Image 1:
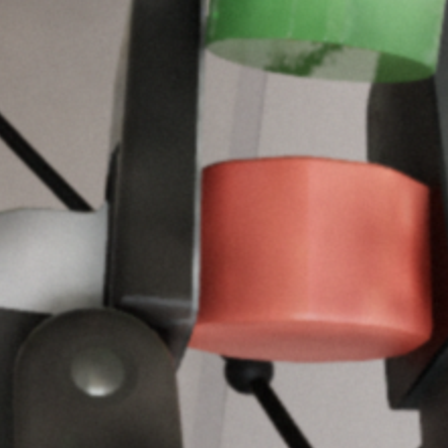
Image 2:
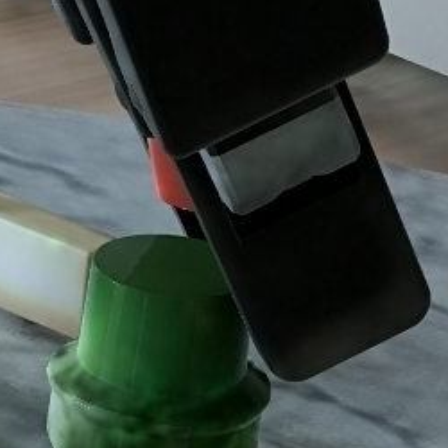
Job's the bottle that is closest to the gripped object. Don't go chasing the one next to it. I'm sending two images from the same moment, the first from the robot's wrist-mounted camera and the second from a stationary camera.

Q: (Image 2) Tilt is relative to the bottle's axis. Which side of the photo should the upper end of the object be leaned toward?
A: The right.
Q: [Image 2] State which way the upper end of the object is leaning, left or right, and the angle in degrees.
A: Left, 15 degrees
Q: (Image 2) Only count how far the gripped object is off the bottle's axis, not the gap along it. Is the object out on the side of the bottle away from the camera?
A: Yes
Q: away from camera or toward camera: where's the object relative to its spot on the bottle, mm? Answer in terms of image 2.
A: away from camera, 4 mm
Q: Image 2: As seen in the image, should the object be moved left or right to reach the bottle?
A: Left
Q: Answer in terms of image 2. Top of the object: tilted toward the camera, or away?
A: Toward
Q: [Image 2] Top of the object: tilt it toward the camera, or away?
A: Away
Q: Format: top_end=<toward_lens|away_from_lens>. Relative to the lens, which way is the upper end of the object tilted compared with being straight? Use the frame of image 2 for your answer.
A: top_end=toward_lens
